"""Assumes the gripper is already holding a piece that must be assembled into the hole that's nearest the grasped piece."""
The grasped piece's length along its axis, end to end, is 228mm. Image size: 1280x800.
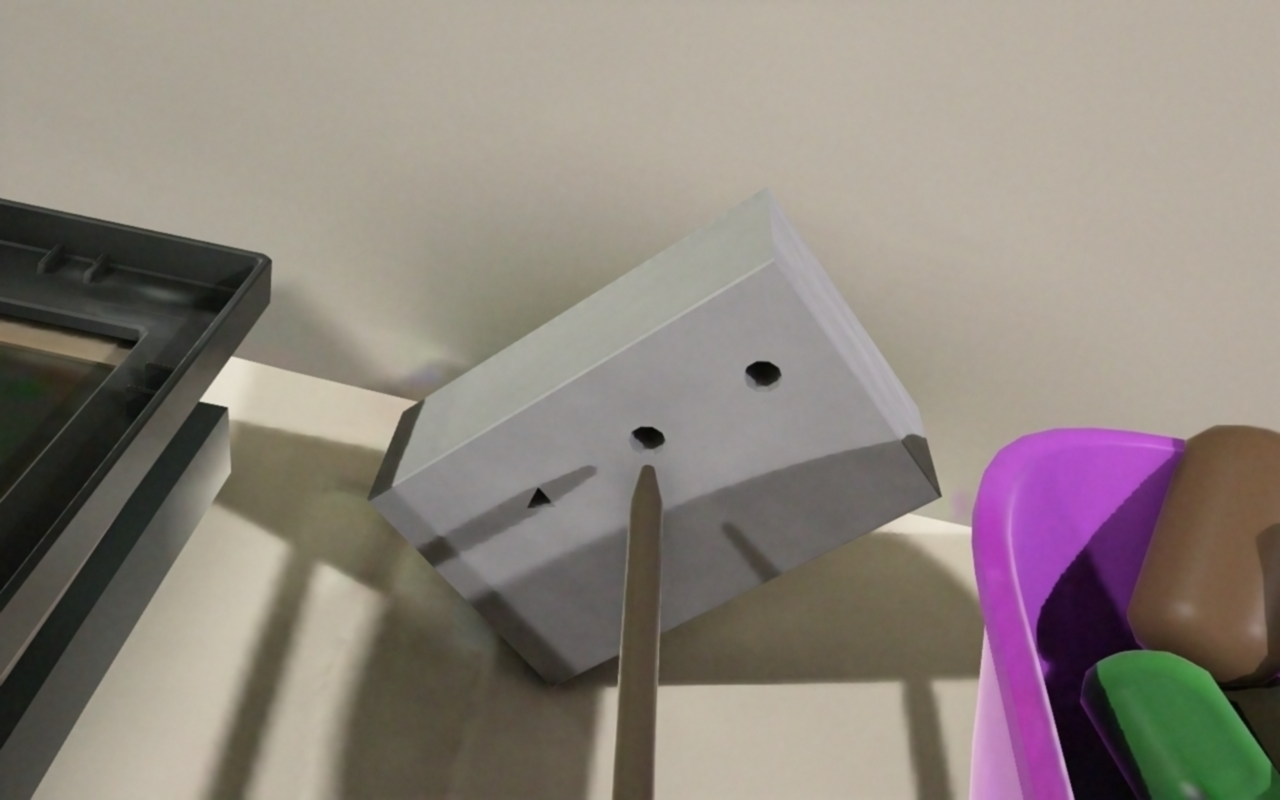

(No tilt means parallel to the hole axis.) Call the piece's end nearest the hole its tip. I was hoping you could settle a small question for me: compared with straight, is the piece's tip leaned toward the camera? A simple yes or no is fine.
Yes
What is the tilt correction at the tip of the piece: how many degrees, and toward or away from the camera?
3° away from the camera
